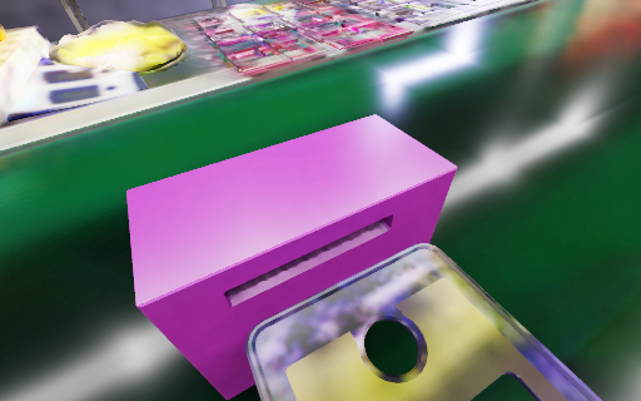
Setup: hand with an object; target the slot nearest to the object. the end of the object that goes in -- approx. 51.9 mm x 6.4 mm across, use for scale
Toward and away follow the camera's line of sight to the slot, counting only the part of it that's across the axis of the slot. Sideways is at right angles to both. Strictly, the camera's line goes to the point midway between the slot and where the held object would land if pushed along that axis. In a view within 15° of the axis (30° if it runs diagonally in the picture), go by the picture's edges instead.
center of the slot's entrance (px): [318, 256]
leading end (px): [345, 284]
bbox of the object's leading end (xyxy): [245, 238, 424, 340]
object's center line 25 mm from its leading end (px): [417, 389]
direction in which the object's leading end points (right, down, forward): [-0.48, -0.58, 0.66]
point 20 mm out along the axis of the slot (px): [358, 316]
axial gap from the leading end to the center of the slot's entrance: 14 mm
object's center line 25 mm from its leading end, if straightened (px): [418, 388]
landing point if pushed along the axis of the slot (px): [318, 246]
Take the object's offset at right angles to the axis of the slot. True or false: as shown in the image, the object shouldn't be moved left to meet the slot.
False
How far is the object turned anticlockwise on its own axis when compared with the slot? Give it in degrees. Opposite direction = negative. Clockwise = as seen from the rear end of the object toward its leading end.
-1
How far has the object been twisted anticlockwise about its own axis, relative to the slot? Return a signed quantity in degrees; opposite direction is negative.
-1
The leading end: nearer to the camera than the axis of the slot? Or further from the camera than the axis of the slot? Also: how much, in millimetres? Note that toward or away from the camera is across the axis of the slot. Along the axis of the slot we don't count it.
nearer, 4 mm
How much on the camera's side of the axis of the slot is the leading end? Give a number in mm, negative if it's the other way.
4
